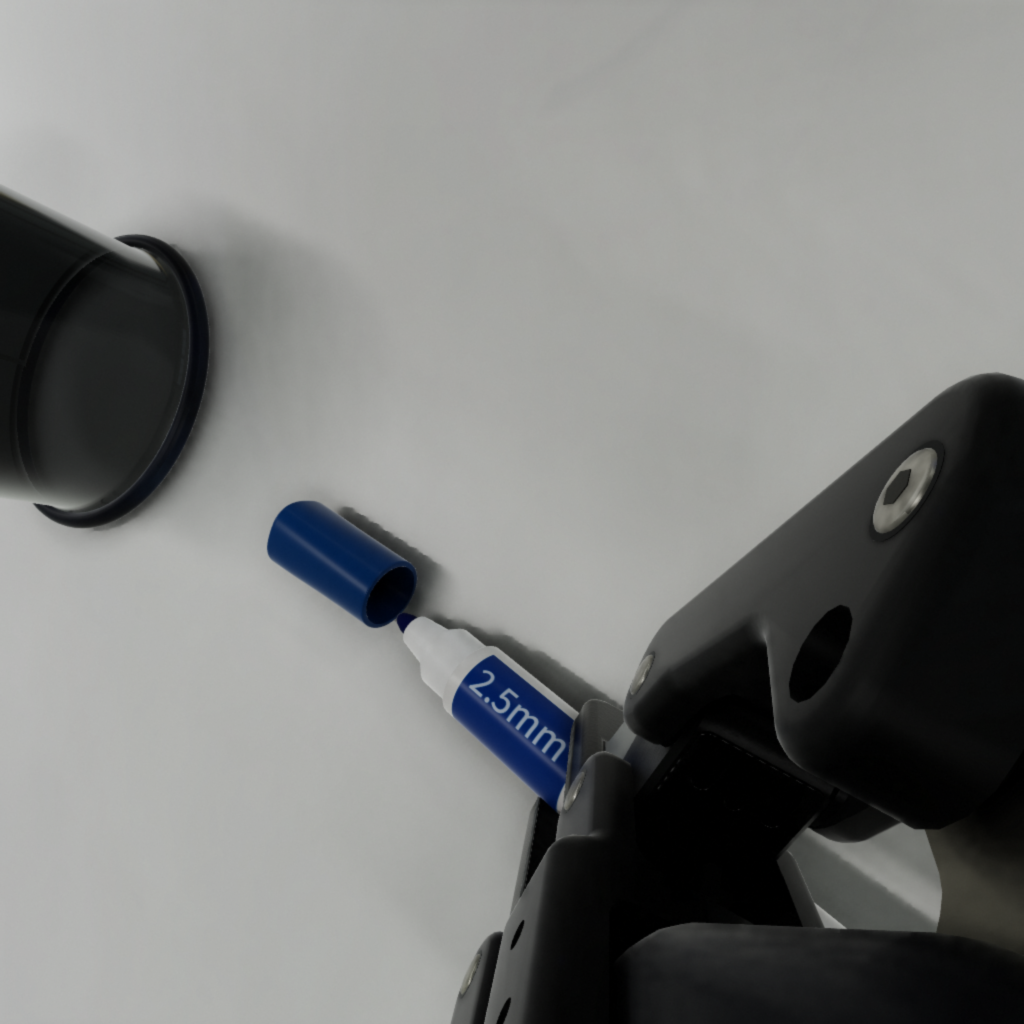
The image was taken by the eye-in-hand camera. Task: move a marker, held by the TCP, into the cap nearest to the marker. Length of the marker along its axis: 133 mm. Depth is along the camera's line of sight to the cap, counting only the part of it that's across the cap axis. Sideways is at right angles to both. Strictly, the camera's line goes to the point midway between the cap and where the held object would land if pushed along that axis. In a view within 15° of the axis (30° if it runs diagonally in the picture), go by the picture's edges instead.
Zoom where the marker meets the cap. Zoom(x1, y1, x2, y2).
zoom(320, 520, 500, 700)
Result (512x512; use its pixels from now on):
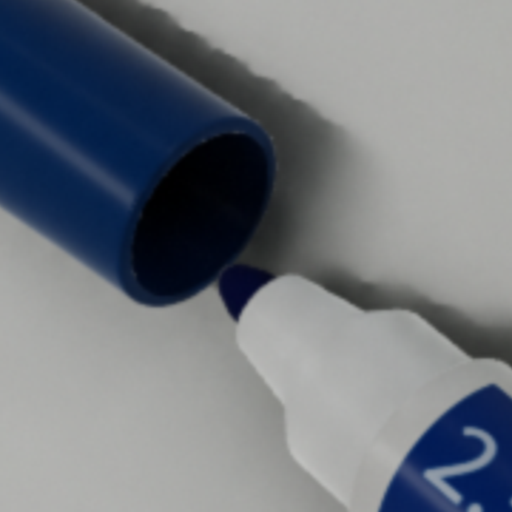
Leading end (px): (224, 272)
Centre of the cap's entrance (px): (201, 215)
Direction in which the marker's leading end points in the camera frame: [-0.69, -0.44, 0.58]
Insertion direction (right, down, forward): [-0.77, -0.42, 0.49]
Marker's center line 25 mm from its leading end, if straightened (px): (474, 445)
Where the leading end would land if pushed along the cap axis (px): (190, 248)
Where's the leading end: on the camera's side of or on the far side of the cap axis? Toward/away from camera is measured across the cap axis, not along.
Far side
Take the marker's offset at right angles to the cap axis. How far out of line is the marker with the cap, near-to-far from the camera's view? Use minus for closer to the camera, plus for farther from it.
+1.4 mm
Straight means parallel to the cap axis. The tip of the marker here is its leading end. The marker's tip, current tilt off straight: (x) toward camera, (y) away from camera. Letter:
y
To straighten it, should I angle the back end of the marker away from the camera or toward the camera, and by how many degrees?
Away from the camera, 5 degrees
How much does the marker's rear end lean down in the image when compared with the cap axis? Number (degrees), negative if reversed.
5
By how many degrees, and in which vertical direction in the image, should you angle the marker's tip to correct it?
5° down
